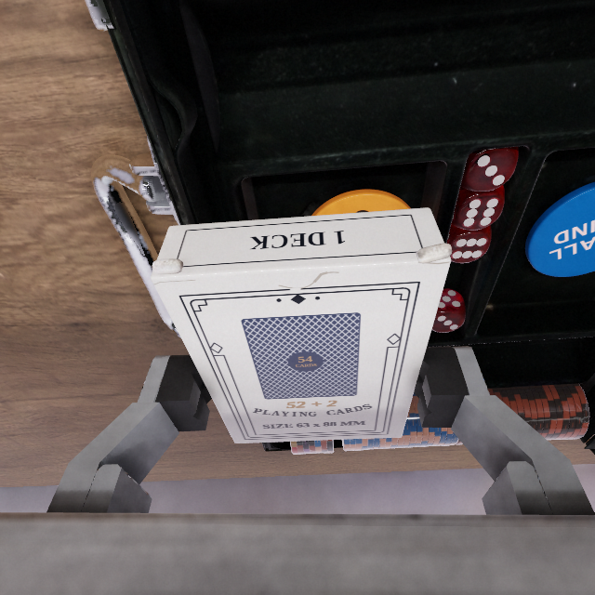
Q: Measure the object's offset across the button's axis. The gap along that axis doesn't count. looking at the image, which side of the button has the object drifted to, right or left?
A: left

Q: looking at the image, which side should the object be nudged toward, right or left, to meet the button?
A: right

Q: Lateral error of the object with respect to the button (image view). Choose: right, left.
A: Left

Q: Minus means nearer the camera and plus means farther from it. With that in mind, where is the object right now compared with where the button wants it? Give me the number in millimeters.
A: -7.4 mm
